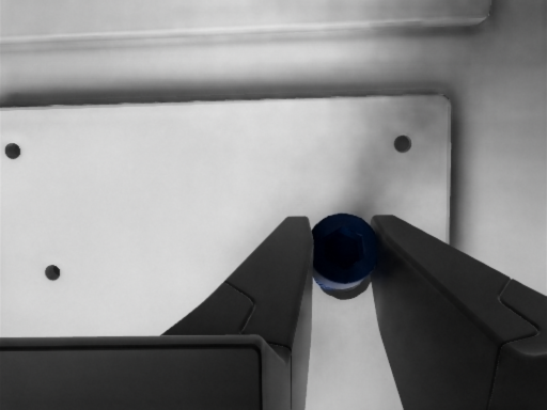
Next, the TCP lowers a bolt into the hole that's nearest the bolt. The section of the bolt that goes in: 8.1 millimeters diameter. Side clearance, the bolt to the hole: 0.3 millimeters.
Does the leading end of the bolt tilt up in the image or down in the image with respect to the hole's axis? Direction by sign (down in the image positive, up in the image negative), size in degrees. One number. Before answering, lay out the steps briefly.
Leading end at (329, 271)
20 mm back along its center line: (338, 255)
If it were straight, that would be at (328, 296)
The difference has a component of 39.3 px up in the image
At about 5.18 px/mm, that's 39.3 / 5.18 = 7.6 mm
Its back end leans asin(7.6 / 20) = 22° that way, so its leading end points down in the image
Final answer: 22
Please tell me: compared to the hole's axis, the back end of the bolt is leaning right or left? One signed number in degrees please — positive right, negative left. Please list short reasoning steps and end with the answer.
Leading end at (329, 271)
20 mm back along its center line: (338, 255)
If it were straight, that would be at (328, 296)
The difference has a component of 10.2 px right
At about 5.34 px/mm, that's 10.2 / 5.34 = 1.9 mm
Its back end leans asin(1.9 / 20) = 5° that way, so its leading end points left
Final answer: 5
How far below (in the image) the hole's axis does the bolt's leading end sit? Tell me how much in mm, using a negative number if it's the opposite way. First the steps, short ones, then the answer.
Leading end at (329, 271), hole at (343, 273)
Gap along the axis ≈ 3.4 mm
Pushed straight in, it lands at (329, 267)
Its miss has a component of 6.0 px up in the image
Scale that way ≈ 4.3 px/mm
Offset = 6.0 / 4.3 = 1.4 mm
Final answer: -1.4
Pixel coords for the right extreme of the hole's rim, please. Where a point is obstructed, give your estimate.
(363, 274)
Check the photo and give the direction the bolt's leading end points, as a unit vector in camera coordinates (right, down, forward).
[0.01, 0.26, 0.97]
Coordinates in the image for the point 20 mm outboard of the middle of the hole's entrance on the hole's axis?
(344, 299)
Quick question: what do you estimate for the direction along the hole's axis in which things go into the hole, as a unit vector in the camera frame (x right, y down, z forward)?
[0.11, -0.13, 0.99]
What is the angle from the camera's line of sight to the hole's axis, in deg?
14°
